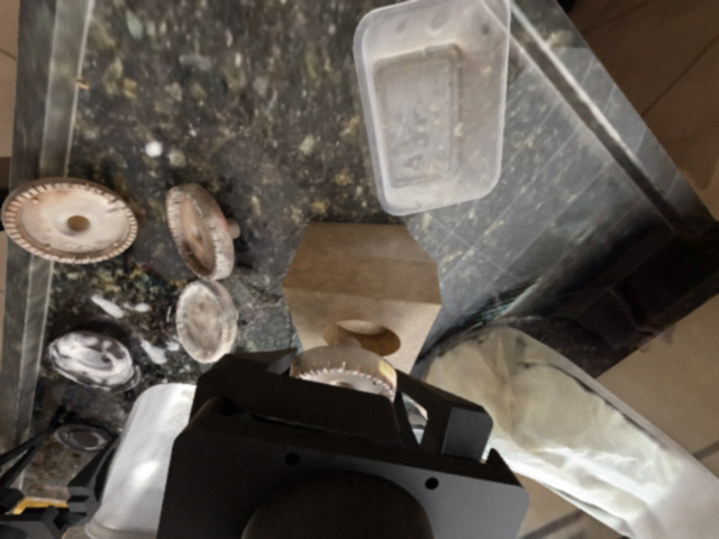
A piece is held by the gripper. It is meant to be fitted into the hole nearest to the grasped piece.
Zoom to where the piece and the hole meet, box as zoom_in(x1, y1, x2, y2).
zoom_in(260, 250, 430, 420)
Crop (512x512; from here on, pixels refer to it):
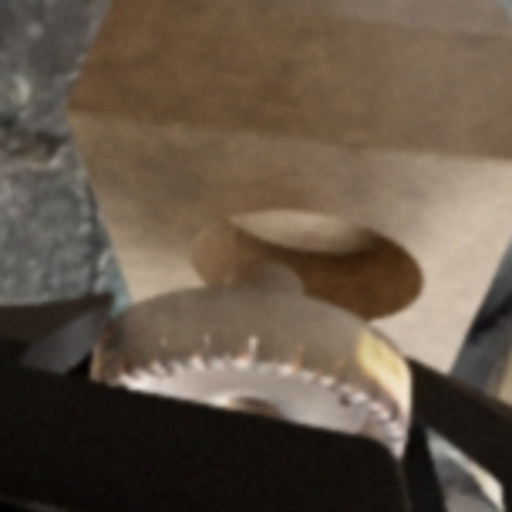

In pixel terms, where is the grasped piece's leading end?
[264, 281]

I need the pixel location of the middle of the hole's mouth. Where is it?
[305, 274]

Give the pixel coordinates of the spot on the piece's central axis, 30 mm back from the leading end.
[249, 403]

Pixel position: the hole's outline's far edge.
[296, 321]

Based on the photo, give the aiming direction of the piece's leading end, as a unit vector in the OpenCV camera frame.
[0.07, -0.63, 0.77]

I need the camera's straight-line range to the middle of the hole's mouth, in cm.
19.3 cm

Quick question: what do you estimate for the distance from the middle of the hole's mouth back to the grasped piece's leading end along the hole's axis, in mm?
5.9 mm

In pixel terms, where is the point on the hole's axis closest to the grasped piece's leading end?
[302, 295]

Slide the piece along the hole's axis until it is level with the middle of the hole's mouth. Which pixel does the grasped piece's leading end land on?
[267, 260]

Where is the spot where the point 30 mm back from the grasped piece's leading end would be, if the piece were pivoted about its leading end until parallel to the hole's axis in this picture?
[242, 409]

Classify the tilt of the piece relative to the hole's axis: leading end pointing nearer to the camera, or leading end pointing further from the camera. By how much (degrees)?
Further, 8.1°

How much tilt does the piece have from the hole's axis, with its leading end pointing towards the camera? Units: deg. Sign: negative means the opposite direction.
-8.1

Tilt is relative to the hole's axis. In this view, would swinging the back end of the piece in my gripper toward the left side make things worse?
No

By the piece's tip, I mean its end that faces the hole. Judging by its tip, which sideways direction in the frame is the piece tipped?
Left

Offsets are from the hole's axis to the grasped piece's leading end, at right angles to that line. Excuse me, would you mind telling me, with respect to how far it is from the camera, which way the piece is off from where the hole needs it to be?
Too near the camera

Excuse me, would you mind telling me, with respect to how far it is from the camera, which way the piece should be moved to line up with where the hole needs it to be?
Farther from the camera
